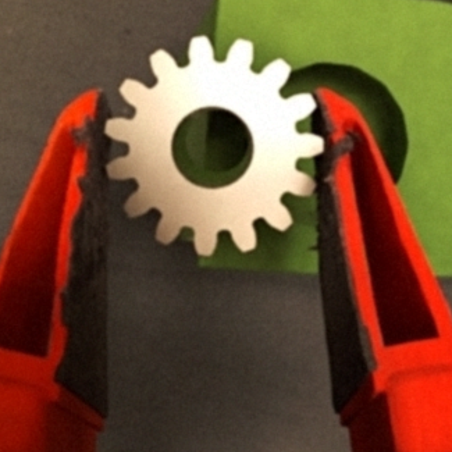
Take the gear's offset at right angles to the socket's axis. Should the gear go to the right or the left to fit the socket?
It should go to the right.
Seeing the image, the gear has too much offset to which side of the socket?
The left
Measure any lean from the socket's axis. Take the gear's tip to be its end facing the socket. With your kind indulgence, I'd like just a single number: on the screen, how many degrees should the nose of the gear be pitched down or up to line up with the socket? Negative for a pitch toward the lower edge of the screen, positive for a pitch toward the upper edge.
+7°
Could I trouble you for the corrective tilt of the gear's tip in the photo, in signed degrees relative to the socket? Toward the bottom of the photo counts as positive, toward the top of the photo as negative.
-7°
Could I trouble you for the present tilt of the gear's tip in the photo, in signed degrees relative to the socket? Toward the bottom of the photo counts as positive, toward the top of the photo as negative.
+7°
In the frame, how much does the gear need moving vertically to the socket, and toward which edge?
3.5 mm, toward the bottom edge
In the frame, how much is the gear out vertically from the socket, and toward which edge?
3.5 mm, toward the top edge
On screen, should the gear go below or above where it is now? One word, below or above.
below
